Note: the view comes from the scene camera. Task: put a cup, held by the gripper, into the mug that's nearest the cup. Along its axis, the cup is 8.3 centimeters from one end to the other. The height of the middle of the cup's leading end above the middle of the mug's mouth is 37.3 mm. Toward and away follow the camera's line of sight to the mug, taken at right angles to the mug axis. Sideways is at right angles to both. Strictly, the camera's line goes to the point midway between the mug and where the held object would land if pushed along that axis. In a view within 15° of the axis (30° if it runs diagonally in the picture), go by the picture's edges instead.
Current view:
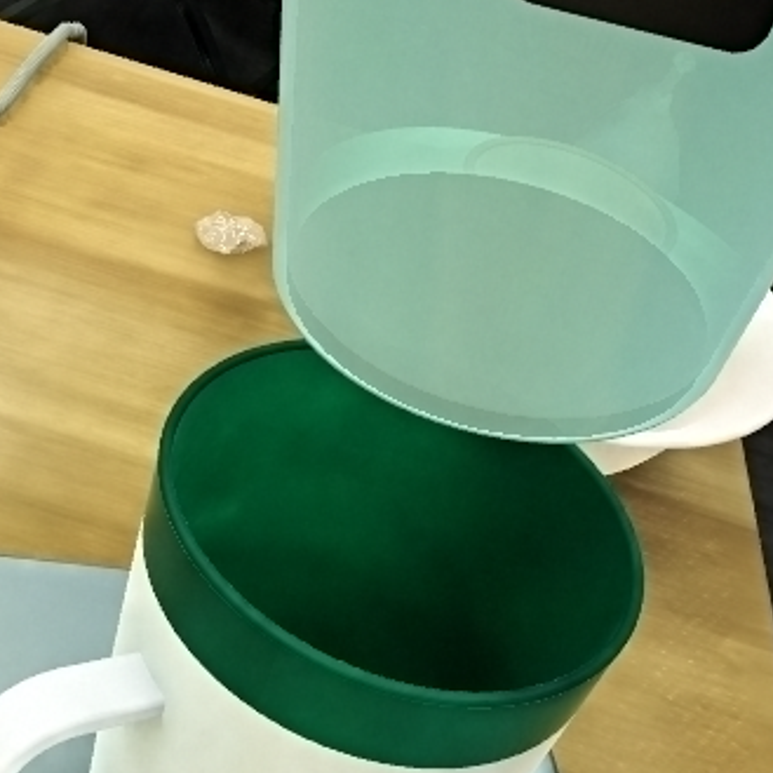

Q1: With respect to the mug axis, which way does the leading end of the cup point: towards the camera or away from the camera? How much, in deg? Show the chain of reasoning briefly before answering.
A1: If it were straight, the cup would be seen about 59° from end-on
It's seen about 56° from end-on
Its upper end leans 59 - 56 = 3° towards the camera, so its leading end points away from the camera
Answer: away, 3°

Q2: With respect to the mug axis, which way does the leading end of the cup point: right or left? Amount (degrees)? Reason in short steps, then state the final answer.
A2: Leading end at (493, 299)
30 mm back along its center line: (552, 93)
If it were straight, that would be at (583, 97)
The difference has a component of 30.2 px left
At about 8.61 px/mm, that's 30.2 / 8.61 = 3.5 mm
Its upper end leans asin(3.5 / 30) = 7° that way, so its leading end points right
Answer: right, 7°

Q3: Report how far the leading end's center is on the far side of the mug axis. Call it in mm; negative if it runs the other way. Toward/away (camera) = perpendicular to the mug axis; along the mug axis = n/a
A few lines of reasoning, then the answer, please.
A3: Leading end at (493, 299), mug at (404, 495)
Gap along the axis ≈ 37.3 mm
Pushed straight in, it lands at (404, 498)
Its miss has a component of 2.8 px towards the camera
Scale that way ≈ 4.32 px/mm
Offset = 2.8 / 4.32 = 0.6 mm
Answer: -0.6

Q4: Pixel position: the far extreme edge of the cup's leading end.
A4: (537, 196)

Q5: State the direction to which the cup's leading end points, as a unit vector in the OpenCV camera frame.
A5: [-0.10, 0.77, 0.63]

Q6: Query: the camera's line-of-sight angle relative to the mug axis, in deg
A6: 50°

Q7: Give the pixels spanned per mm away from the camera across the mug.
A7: 4.3
